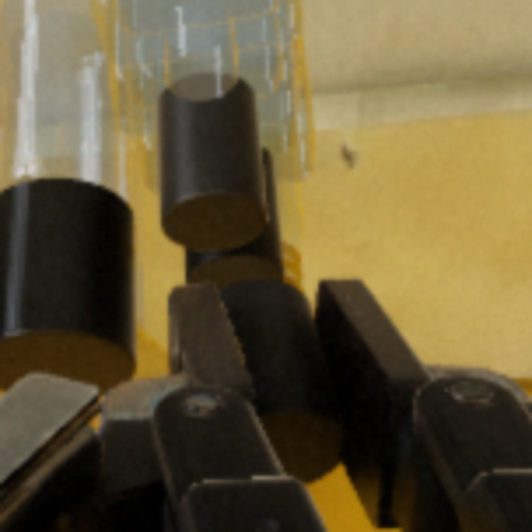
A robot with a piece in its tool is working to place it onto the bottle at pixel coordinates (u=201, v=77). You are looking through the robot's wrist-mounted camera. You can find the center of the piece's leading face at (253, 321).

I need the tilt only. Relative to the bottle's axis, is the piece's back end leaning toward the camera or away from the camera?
toward
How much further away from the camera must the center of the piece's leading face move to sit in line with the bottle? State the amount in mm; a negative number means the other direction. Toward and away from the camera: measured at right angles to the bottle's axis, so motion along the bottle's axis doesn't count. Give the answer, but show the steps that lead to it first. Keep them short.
Leading end at (253, 321), bottle at (201, 77)
Gap along the axis ≈ 38.1 mm
Pushed straight on, it lands at (238, 138)
Its miss has a component of 64.3 px away from the camera
Scale that way ≈ 3.61 px/mm
Offset = 64.3 / 3.61 = 17.8 mm
Answer: -17.8
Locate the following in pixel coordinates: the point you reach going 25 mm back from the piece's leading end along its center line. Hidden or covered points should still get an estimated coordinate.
(280, 440)
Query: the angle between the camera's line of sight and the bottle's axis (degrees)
49°
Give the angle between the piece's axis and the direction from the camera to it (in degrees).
46°
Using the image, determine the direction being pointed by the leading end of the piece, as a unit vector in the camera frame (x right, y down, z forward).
[-0.01, -0.68, 0.74]
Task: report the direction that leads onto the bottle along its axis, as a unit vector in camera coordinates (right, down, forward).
[0.03, -0.86, 0.51]
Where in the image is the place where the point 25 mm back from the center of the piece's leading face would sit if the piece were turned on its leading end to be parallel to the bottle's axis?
(265, 464)
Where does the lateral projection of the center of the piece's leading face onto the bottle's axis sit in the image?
(213, 268)
